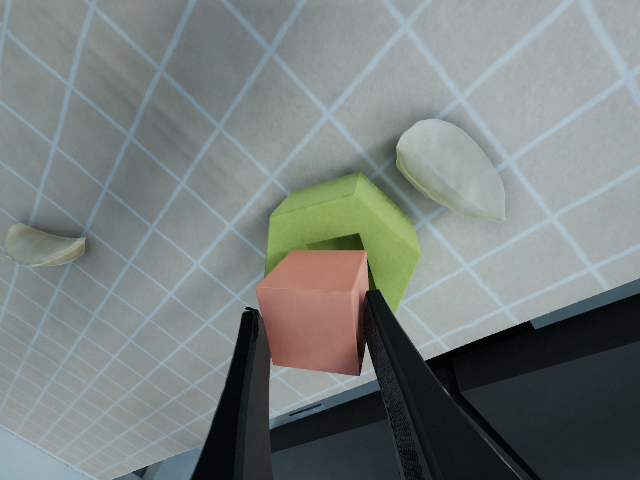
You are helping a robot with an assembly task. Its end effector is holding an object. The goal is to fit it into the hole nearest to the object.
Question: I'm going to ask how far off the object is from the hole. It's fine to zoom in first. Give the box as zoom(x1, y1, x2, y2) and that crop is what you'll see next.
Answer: zoom(230, 170, 440, 380)
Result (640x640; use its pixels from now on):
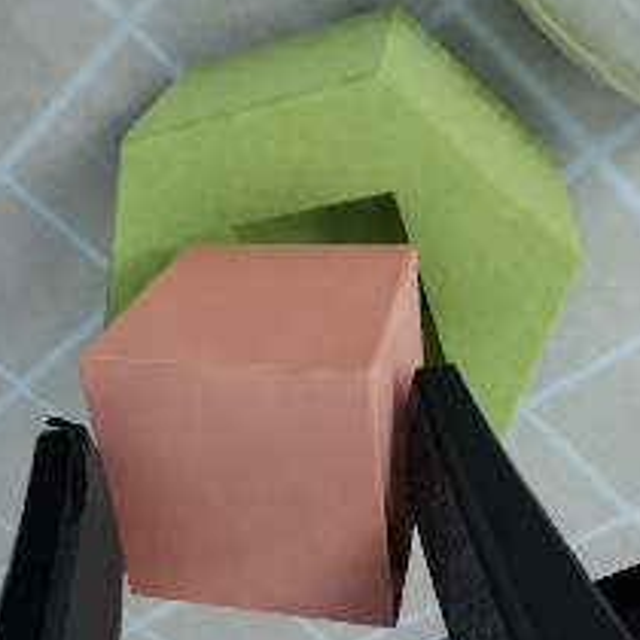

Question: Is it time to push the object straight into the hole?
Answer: No. Swing the object's rear end 6° to the right and 6° away from the viewer, pivoting on its leading end. Roll it 11° anticlockwise, as seen from its rear end. Then guide it straight in.
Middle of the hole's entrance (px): (318, 308)
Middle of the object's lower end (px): (309, 348)
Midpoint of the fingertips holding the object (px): (255, 426)
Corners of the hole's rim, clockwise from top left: (181, 237), (393, 189), (452, 378), (256, 406)
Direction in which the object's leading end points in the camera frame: [0.28, -0.35, 0.89]
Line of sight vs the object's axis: 33°
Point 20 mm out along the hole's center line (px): (297, 387)
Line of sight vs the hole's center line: 36°
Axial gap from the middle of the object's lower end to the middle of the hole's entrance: 0.010 m
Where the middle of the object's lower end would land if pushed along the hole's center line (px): (319, 309)
